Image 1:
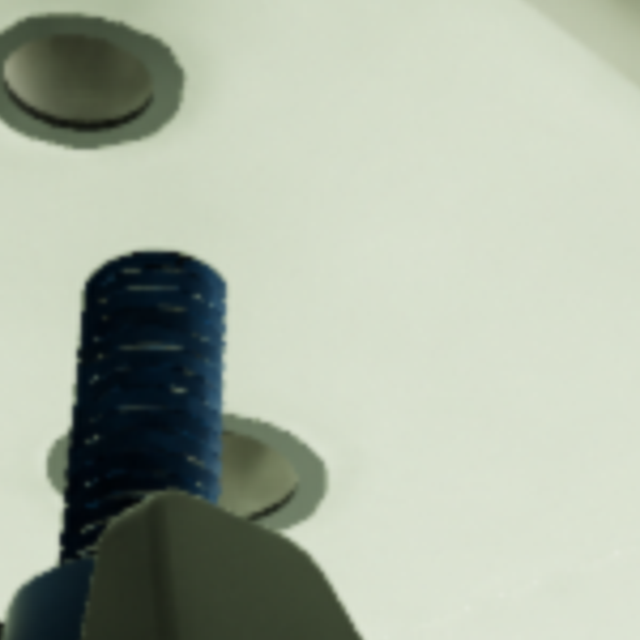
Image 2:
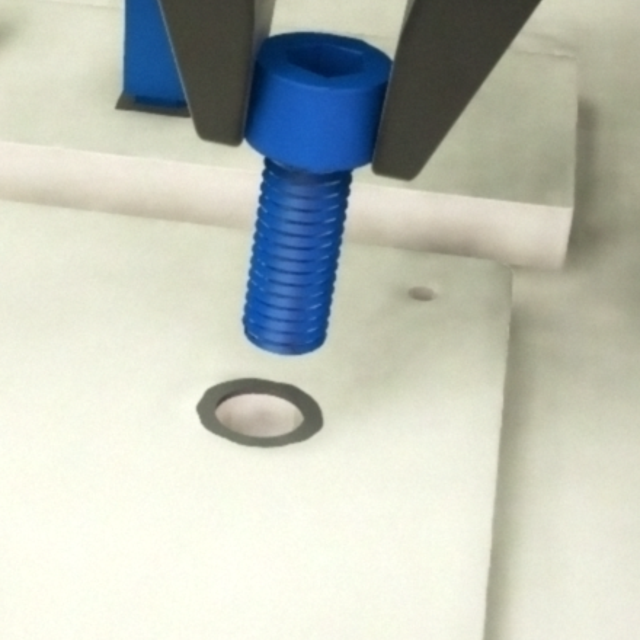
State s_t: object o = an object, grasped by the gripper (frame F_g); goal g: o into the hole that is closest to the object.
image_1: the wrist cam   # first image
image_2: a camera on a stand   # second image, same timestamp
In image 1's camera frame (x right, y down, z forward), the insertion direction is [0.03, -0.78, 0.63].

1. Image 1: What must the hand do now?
Tilt the object's tail end 3° farther from the camera, pivoting on its leading end. Shift the object 5.8 mm left and 1.5 mm closer to the camera. Then guide it straight in.
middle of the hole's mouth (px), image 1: (78, 84)
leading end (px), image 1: (155, 288)
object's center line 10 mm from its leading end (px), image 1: (145, 440)
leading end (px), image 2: (283, 332)
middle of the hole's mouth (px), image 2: (259, 412)
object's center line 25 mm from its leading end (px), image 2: (320, 90)
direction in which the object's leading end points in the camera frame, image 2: [-0.09, 0.82, 0.56]
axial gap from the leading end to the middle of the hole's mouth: 13.0 mm
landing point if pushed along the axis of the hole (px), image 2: (274, 444)
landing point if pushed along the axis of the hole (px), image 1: (172, 110)
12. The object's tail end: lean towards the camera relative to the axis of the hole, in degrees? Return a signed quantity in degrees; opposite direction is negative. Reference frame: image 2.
0
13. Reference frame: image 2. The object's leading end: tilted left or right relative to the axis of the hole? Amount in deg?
left, 3°
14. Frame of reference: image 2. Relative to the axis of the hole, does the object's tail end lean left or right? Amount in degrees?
right, 3°
